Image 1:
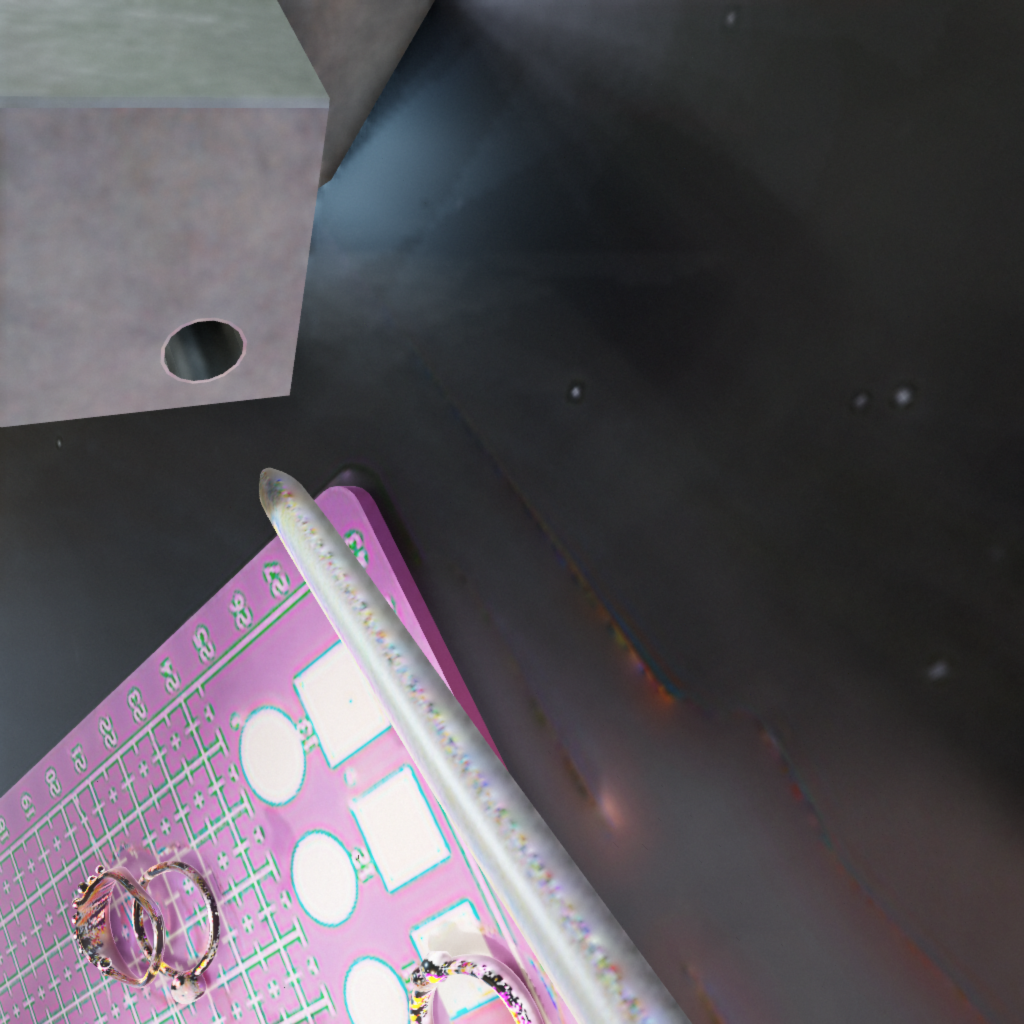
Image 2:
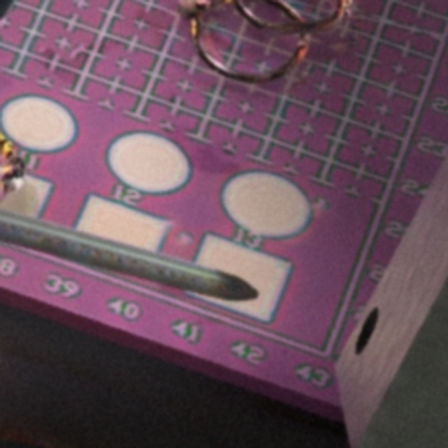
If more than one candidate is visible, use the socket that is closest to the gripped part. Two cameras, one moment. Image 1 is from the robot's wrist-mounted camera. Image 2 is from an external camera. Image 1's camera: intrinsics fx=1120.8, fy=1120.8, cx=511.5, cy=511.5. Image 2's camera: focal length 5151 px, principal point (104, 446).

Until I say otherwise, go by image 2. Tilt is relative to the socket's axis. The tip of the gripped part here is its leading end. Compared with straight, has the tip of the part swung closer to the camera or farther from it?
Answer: farther

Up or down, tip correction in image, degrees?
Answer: Down 7°

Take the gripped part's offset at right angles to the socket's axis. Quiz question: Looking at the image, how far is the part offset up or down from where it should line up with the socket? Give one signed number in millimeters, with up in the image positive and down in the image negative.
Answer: -1.6 mm

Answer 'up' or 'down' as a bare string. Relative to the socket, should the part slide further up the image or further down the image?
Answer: up

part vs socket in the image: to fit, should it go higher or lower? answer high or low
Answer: high
